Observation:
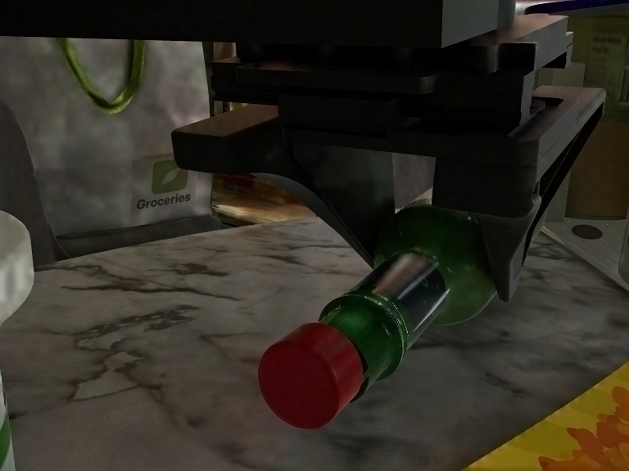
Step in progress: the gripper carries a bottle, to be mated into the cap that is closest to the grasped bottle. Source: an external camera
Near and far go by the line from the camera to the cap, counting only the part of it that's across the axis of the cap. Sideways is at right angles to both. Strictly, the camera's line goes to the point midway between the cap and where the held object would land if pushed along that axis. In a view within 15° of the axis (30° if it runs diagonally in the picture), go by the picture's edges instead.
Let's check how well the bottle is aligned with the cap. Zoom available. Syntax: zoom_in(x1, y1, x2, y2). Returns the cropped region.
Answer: zoom_in(220, 210, 480, 470)
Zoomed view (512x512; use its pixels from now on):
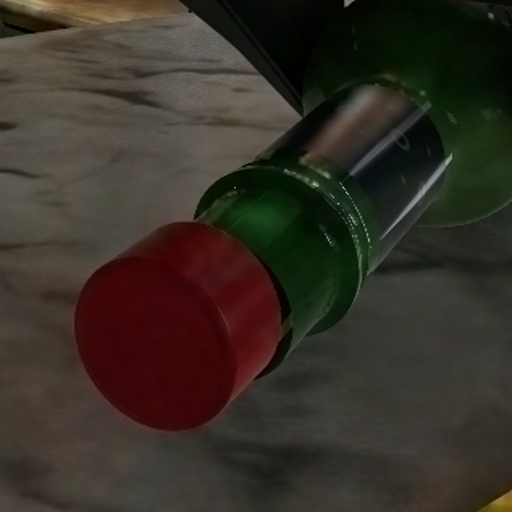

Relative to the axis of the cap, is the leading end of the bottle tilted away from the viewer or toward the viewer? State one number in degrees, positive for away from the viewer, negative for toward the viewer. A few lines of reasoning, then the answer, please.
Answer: Leading end at (218, 307)
50 mm back along its center line: (357, 171)
If it were straight, that would be at (353, 190)
The difference has a component of 16.2 px toward the viewer
At about 5.21 px/mm, that's 16.2 / 5.21 = 3.1 mm
Its rear end leans asin(3.1 / 50) = 4° that way, so its leading end points away from the viewer
Answer: +4

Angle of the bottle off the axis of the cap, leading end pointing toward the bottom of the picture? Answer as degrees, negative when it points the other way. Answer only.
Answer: +2
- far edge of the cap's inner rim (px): (151, 347)
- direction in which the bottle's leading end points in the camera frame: [-0.49, 0.29, -0.82]
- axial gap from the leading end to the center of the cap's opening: 3.9 mm
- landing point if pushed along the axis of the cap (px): (204, 319)
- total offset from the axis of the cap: 2.2 mm
